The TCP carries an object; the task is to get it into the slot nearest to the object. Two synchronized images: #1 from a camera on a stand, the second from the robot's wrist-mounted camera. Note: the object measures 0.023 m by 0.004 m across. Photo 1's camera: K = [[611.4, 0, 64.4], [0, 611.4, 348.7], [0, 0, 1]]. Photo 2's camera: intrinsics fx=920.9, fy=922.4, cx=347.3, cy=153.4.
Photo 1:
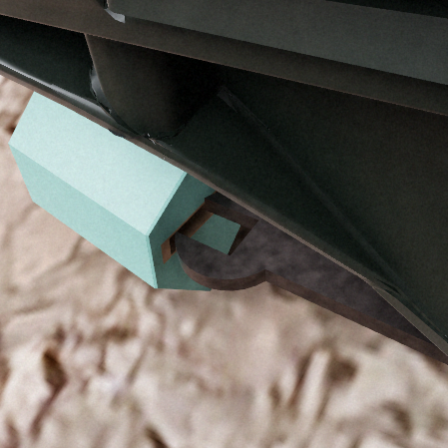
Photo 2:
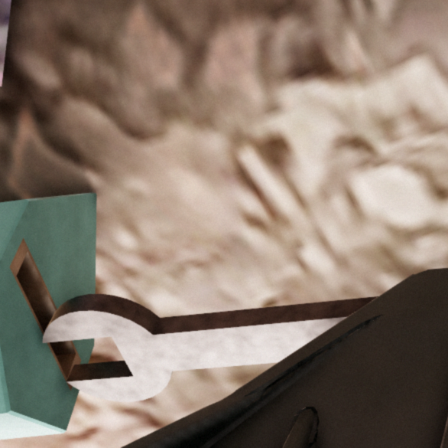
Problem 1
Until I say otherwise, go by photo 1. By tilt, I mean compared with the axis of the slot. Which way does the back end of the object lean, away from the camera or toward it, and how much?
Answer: Toward the camera, 3 degrees.
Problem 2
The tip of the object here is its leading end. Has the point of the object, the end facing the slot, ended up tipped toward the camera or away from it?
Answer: Away from it
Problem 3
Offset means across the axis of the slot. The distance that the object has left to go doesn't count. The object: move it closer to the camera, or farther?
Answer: Farther
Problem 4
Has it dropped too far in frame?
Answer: Yes
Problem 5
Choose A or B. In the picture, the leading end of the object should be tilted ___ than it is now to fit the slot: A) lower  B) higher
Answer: B
